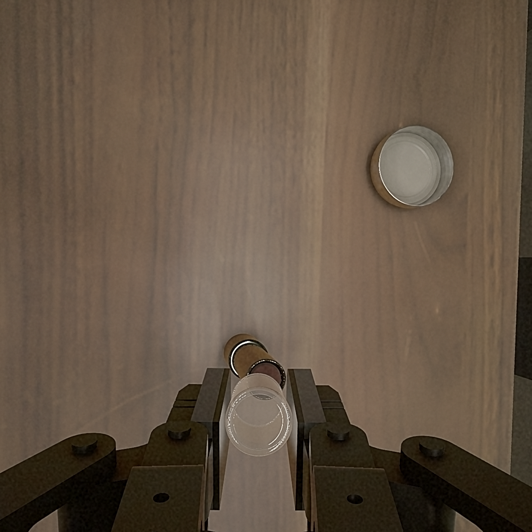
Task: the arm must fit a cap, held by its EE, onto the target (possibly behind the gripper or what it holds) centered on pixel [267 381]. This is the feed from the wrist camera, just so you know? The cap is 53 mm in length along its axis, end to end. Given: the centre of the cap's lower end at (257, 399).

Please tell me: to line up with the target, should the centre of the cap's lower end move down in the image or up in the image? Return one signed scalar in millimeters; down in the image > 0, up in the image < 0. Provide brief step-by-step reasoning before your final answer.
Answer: Leading end at (257, 399), target at (267, 381)
Gap along the axis ≈ 2.4 mm
Pushed straight on, it lands at (256, 397)
Its miss has a component of 15.6 px down in the image
Scale that way ≈ 2.8 px/mm
Offset = 15.6 / 2.8 = 5.6 mm
So: -5.6
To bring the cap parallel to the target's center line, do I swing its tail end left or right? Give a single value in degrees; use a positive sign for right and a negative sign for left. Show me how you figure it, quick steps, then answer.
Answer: Leading end at (257, 399)
50 mm back along its center line: (258, 420)
If it were straight, that would be at (291, 448)
The difference has a component of 31.5 px left
At about 3.81 px/mm, that's 31.5 / 3.81 = 8.3 mm
Its tail end leans asin(8.3 / 50) = 10° that way, so its leading end points right
So: 10
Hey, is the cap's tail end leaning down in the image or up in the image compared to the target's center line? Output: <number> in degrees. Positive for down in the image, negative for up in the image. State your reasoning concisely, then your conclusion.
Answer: Leading end at (257, 399)
50 mm back along its center line: (258, 420)
If it were straight, that would be at (291, 448)
The difference has a component of 29.2 px up in the image
At about 3.87 px/mm, that's 29.2 / 3.87 = 7.5 mm
Its tail end leans asin(7.5 / 50) = 9° that way, so its leading end points down in the image
So: -9
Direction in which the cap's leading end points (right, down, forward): [-0.02, 0.14, 0.99]
